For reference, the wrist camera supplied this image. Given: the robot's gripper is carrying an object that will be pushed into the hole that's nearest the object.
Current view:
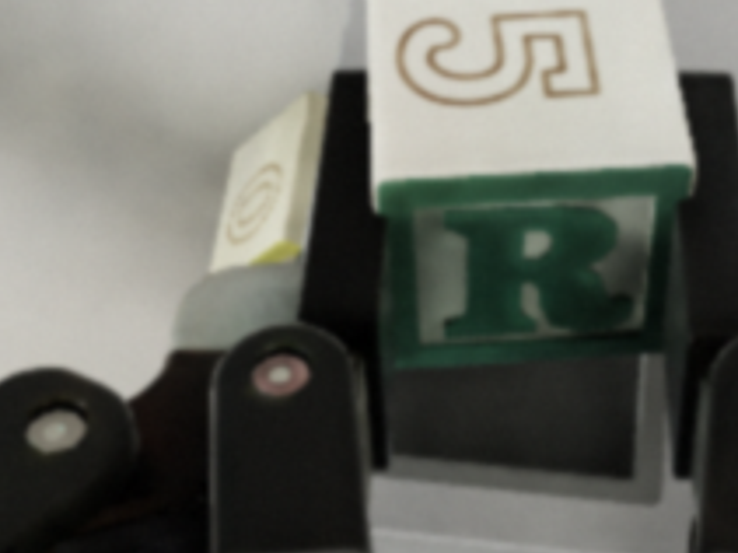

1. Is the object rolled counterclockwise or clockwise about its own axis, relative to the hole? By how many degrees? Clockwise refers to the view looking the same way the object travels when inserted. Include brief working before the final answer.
Across its leading end, its midline runs from (382, 261) to (653, 246)
Matched to the hole, that would run from (383, 242) to (654, 265)
So it's rolled about 10° counterclockwise
So: counterclockwise, 10 degrees

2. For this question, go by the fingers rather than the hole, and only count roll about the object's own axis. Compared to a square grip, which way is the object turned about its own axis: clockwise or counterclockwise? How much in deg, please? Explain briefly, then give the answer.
Across its leading end, its midline runs from (382, 261) to (653, 246)
Square in the fingers, that would run from (382, 251) to (654, 256)
So it's rolled about 5° counterclockwise
So: counterclockwise, 5 degrees

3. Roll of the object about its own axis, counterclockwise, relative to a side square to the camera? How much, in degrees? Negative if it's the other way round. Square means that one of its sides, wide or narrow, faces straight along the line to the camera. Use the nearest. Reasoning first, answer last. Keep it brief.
Across its leading end, its midline runs from (382, 261) to (653, 246)
Square to the camera, that would run from (382, 251) to (654, 256)
So it's rolled about 5° counterclockwise
So: 5

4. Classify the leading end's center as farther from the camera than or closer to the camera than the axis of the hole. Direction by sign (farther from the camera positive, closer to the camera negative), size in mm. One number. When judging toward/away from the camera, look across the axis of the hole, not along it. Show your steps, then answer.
Leading end at (517, 254), hole at (516, 344)
Gap along the axis ≈ 19.6 mm
Pushed straight in, it lands at (517, 329)
Its miss has a component of 14.6 px farther from the camera
Scale that way ≈ 7.55 px/mm
Offset = 14.6 / 7.55 = 1.9 mm
So: 1.9

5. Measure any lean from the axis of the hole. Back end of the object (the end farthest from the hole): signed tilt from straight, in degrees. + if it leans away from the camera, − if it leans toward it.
12°
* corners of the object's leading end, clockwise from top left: (378, 162), (635, 148), (673, 357), (385, 373)
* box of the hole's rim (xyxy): [370, 220, 652, 480]
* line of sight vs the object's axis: 39 degrees
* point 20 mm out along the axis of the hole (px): (516, 267)
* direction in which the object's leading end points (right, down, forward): [0.03, 0.71, 0.70]
